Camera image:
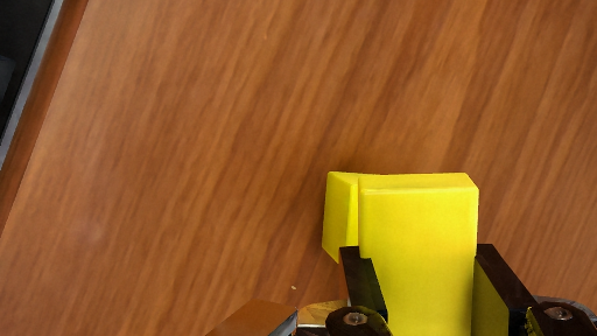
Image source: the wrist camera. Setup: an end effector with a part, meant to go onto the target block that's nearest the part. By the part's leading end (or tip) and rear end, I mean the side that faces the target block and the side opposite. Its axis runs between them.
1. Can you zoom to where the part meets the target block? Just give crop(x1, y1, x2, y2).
crop(290, 80, 540, 330)
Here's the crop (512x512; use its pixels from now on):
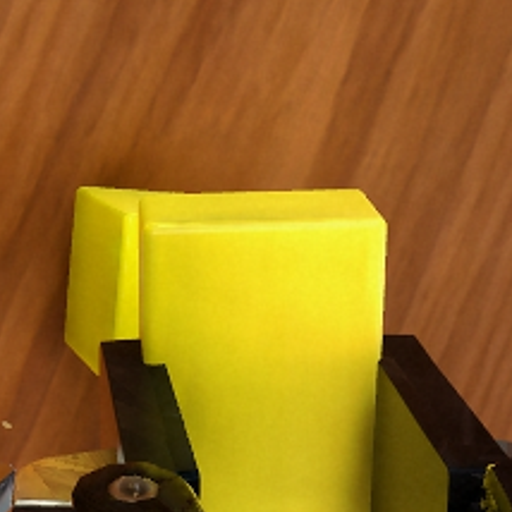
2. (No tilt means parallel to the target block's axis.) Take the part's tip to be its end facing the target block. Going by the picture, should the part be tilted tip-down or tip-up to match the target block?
tip-down
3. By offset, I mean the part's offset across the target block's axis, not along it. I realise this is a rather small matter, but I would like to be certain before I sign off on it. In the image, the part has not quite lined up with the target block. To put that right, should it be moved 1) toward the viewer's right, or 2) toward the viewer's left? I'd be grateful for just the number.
1
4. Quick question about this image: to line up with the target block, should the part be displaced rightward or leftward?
It should be displaced rightward.
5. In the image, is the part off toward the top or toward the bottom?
Bottom
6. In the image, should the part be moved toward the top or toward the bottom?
Top
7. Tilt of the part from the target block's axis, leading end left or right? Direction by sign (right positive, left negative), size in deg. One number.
12
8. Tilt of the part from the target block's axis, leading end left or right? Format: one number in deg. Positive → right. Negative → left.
12
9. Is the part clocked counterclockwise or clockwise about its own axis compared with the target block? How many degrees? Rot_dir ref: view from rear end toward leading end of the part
8° counterclockwise
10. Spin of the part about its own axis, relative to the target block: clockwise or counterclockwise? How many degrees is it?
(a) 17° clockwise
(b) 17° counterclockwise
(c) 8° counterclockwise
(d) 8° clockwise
c
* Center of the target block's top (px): [202, 307]
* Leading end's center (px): [246, 408]
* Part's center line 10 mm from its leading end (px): [260, 441]
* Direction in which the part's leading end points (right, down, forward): [-0.01, -0.24, 0.97]
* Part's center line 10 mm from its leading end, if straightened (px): [276, 433]
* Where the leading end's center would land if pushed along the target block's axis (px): [161, 339]
